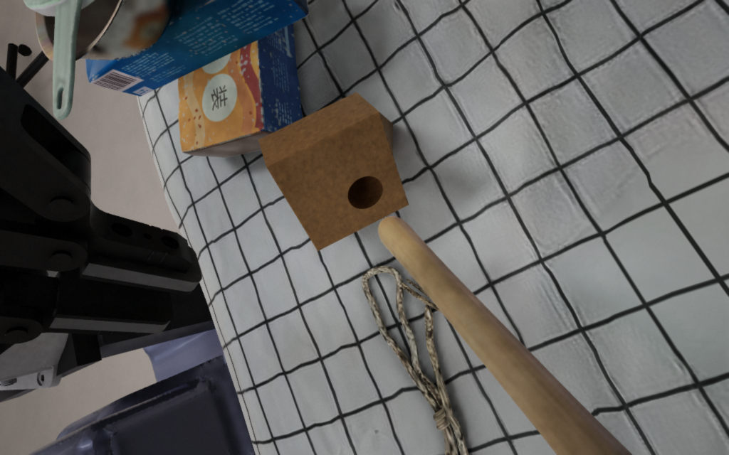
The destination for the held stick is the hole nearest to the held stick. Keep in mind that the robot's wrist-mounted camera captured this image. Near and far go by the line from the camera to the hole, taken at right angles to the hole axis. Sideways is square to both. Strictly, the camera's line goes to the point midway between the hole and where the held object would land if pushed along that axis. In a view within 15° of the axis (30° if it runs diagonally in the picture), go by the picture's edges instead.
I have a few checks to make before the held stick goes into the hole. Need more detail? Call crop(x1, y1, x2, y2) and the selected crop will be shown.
crop(270, 120, 460, 310)
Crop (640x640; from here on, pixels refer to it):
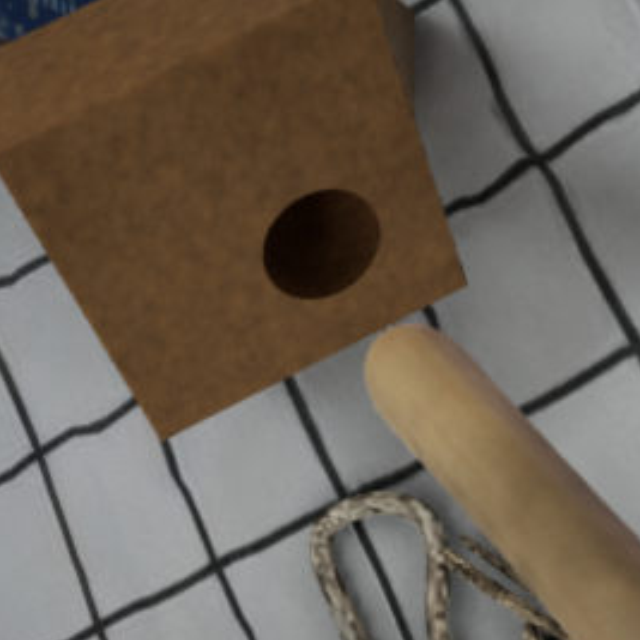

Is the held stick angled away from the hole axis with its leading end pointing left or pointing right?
left

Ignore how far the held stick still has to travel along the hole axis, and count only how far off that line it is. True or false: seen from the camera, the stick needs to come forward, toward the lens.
True

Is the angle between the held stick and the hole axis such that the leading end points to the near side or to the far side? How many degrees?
far side, 1°

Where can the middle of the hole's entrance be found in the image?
(322, 245)

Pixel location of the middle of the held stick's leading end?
(397, 355)

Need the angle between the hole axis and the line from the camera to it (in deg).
36°

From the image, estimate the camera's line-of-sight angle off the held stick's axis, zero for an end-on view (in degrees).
42°

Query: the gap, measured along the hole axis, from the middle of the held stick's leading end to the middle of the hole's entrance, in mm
30 mm

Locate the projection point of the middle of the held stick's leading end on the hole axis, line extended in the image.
(383, 333)

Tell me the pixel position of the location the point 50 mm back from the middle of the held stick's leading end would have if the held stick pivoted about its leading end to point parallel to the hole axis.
(536, 555)

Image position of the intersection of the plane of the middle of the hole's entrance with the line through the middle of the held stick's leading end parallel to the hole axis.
(336, 266)

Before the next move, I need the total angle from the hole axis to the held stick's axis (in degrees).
5°
